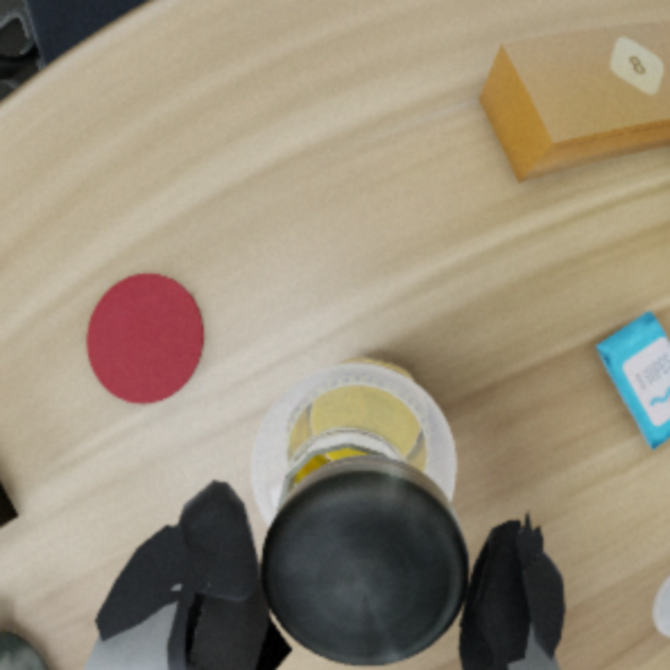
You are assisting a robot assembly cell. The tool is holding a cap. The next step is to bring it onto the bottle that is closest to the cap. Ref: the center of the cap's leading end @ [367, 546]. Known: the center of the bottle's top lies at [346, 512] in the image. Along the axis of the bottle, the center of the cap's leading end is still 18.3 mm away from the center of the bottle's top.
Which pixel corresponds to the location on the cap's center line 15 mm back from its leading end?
[364, 574]
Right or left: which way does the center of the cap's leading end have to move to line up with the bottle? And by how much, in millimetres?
left, 6 mm
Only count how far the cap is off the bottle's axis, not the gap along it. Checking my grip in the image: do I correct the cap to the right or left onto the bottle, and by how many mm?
Left, 6 mm
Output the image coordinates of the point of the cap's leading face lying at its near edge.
[380, 454]
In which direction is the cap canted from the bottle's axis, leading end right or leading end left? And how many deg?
right, 0.8 degrees
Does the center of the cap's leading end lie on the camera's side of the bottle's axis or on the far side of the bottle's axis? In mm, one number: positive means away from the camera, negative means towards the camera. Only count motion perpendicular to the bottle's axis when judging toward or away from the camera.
1
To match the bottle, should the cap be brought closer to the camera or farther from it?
Closer
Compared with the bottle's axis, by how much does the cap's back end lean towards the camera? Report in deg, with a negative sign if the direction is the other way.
-0.6
